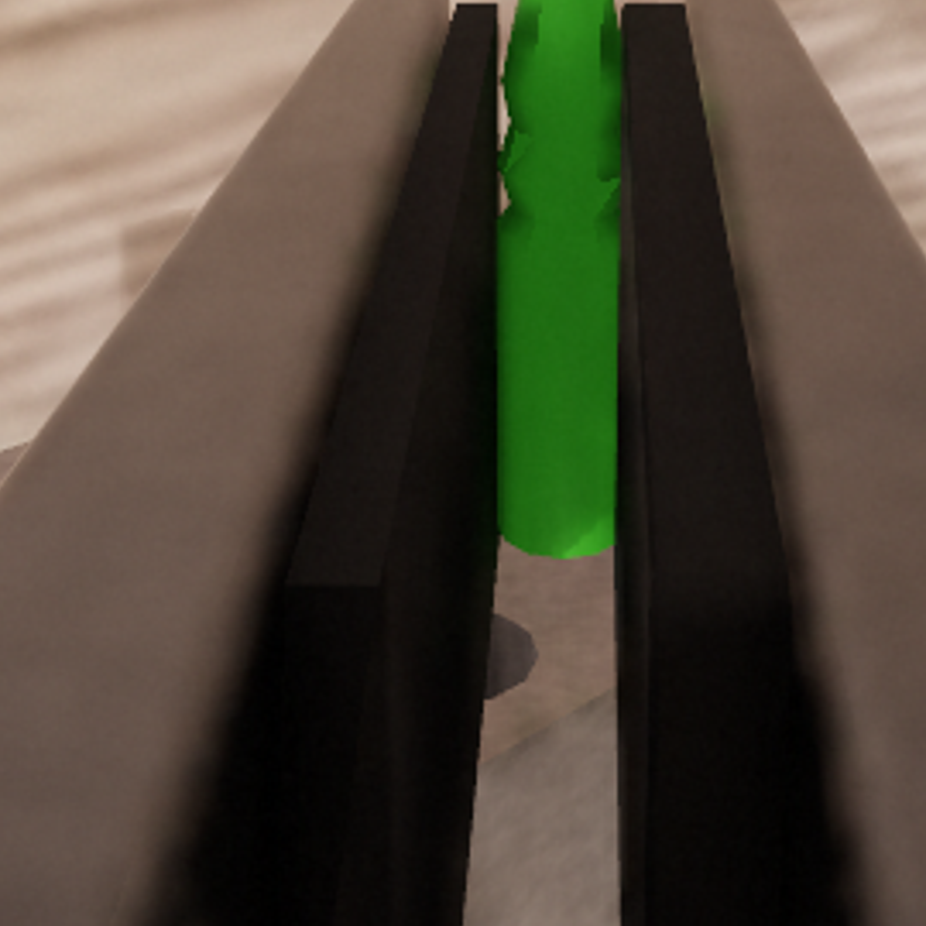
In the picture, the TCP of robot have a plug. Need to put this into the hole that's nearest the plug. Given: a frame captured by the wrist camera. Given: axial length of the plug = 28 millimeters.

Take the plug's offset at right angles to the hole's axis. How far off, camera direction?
6 mm too close to the camera.
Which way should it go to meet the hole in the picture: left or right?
Left
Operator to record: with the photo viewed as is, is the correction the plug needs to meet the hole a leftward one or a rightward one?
Leftward
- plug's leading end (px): [563, 523]
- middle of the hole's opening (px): [453, 654]
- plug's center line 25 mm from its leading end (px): [565, 40]
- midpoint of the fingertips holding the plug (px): [565, 270]
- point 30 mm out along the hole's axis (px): [450, 130]
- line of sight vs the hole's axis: 57 deg
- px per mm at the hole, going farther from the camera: 10.4
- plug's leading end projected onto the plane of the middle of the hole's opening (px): [561, 724]
